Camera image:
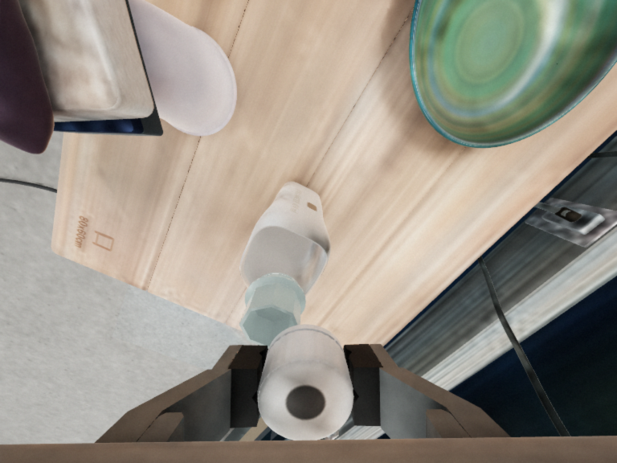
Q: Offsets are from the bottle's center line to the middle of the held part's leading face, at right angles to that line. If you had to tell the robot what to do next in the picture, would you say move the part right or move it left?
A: I'd say move it left.
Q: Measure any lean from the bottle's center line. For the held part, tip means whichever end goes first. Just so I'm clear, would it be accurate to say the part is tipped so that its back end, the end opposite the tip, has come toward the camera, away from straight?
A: Yes
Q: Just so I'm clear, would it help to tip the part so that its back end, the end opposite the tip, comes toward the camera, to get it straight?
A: No
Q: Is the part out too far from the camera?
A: Yes
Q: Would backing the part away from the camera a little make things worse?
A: Yes
